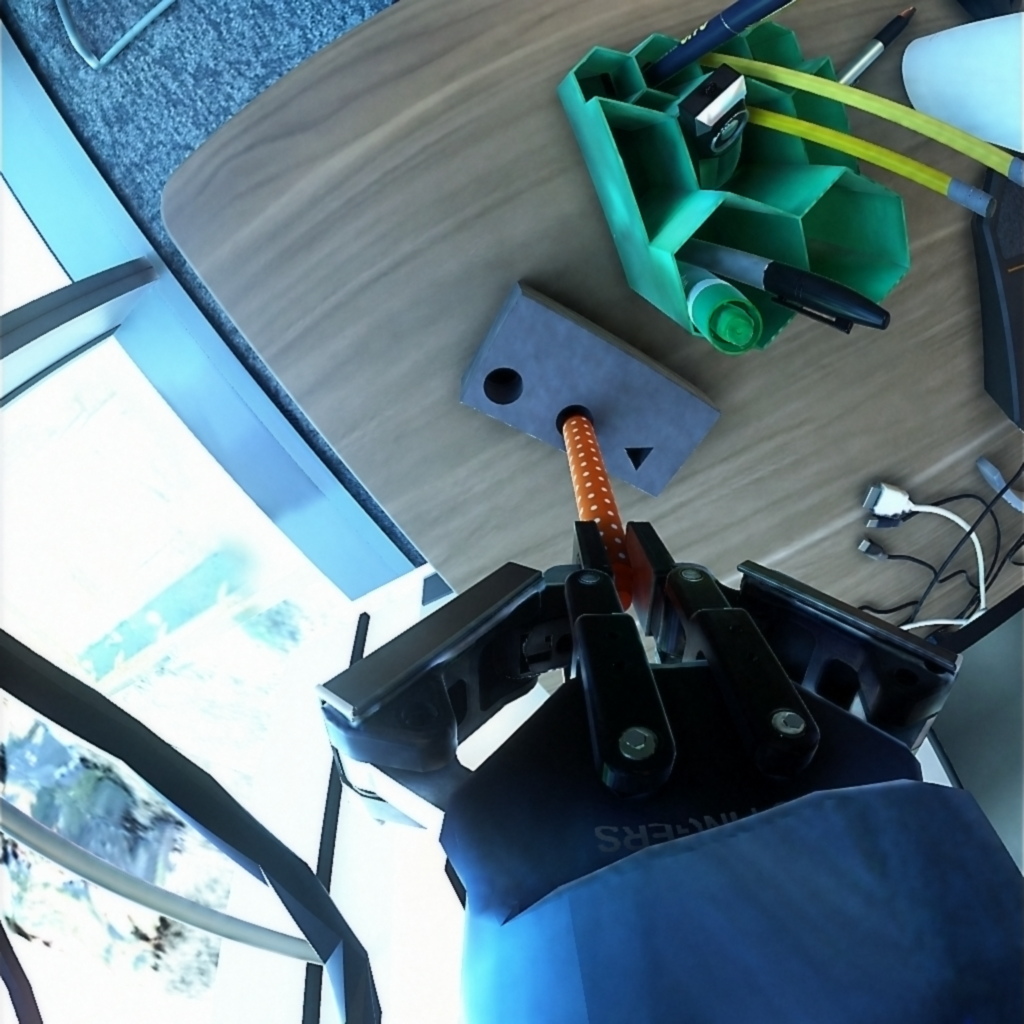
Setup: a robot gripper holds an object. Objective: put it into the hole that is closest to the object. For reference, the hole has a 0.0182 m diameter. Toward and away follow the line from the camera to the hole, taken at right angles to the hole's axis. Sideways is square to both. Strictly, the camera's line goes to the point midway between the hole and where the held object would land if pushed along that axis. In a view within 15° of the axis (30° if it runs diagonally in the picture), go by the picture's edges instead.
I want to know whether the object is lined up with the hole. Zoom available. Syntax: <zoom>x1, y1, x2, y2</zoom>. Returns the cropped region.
<zoom>500, 370, 610, 480</zoom>
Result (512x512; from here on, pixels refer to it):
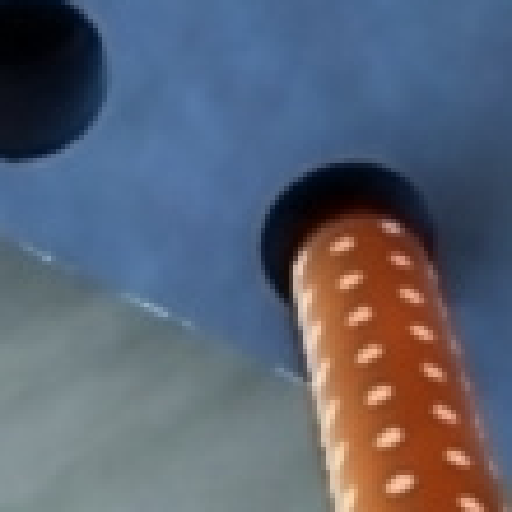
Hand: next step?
Tilt the object's back end 3 degrees right, pivoting on its leading end. Move the object 2.9 mm to the near side. Then push it straight in.
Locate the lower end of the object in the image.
[359, 270]
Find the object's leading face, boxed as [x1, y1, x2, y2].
[292, 208, 426, 329]
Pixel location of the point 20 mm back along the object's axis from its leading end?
[383, 362]
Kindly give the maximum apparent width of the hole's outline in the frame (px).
177
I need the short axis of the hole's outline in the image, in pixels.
157
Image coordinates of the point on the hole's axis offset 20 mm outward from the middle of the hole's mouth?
[382, 333]
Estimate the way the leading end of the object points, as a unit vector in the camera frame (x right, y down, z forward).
[-0.01, -0.58, 0.82]
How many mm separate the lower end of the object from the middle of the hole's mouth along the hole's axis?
1.0 mm
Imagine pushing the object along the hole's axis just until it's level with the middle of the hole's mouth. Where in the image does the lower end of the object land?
[358, 265]
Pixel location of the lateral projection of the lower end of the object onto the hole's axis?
[349, 247]
